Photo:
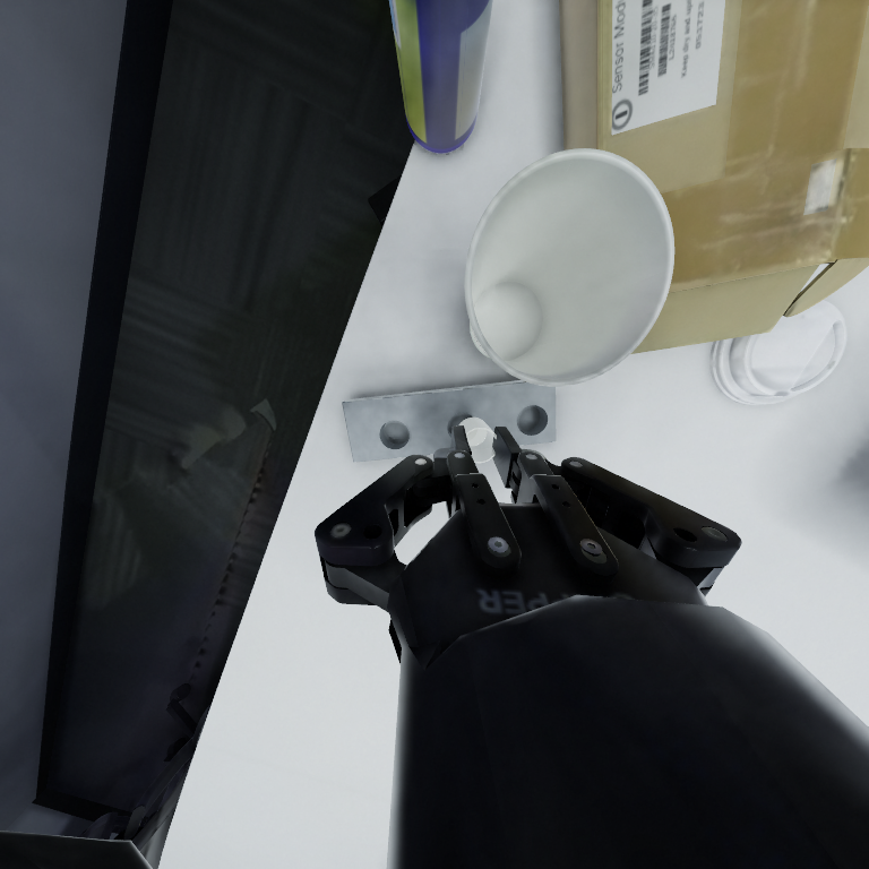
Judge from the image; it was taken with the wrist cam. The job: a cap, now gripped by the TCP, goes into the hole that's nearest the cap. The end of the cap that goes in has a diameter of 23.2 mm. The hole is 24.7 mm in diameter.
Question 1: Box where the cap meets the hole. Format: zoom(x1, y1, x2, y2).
zoom(420, 360, 540, 480)
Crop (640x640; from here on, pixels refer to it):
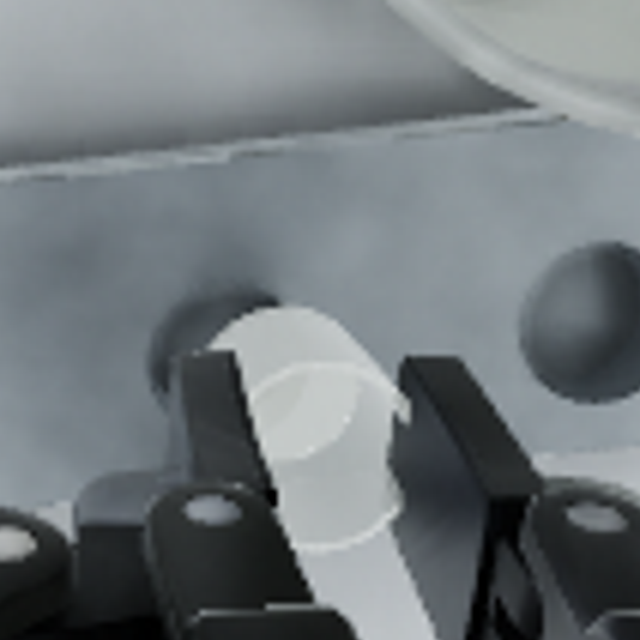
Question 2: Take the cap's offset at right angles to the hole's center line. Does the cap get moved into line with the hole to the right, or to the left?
left
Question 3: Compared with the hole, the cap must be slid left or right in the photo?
Left
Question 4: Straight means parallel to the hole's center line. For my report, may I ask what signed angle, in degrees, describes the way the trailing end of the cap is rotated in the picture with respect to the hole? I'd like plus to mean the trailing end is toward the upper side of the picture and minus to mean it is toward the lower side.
-4°
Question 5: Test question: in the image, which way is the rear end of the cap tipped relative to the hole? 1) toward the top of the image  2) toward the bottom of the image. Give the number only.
2
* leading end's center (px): [280, 386]
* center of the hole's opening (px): [228, 363]
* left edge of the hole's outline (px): [147, 363]
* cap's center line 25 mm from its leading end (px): [314, 448]
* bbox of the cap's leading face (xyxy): [196, 304, 364, 464]
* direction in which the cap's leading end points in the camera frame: [-0.02, -0.30, 0.95]
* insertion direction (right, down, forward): [0.02, -0.23, 0.97]
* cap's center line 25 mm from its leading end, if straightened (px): [305, 434]
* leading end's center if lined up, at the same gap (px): [244, 405]
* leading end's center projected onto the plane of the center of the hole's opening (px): [260, 346]
